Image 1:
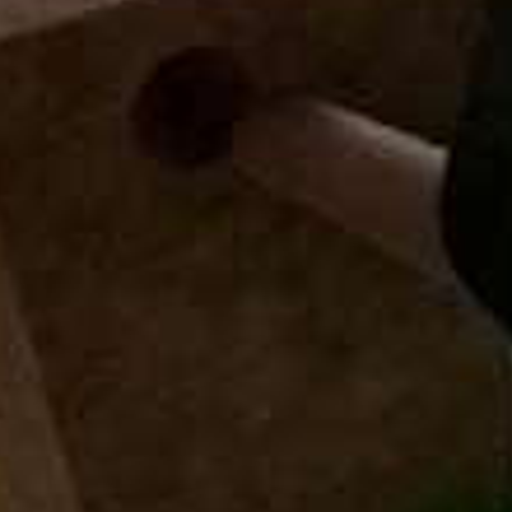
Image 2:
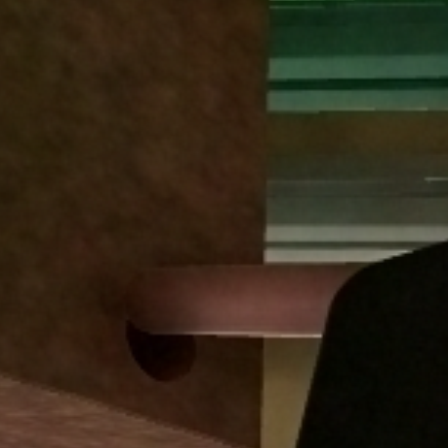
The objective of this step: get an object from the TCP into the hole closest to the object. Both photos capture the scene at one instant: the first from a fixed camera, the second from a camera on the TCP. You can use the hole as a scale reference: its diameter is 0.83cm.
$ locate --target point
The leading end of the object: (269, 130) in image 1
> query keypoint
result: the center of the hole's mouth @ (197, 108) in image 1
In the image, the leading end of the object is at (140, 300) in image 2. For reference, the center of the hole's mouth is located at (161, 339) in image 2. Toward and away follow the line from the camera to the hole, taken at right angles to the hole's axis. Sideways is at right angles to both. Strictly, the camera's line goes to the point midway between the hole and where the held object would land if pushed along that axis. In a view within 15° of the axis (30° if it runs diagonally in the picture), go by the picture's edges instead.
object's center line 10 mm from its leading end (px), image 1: (340, 164)
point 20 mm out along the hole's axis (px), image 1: (369, 274)
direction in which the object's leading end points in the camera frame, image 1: [-0.58, -0.25, 0.77]
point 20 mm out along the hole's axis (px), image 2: (315, 277)
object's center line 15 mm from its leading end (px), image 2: (249, 300)
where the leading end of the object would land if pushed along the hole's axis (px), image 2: (131, 304)
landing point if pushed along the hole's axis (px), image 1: (259, 120)
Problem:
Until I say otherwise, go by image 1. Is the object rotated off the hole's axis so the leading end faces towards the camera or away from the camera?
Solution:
away
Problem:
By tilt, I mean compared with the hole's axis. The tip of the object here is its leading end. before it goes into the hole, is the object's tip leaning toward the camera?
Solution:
no
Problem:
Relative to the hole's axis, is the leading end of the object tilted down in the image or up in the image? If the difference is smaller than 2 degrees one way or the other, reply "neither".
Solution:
down
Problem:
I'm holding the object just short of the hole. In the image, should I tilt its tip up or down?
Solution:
Up
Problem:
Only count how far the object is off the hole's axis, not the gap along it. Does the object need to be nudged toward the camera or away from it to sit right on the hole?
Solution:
Toward it
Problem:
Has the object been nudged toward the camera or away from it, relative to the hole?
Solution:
Away from it
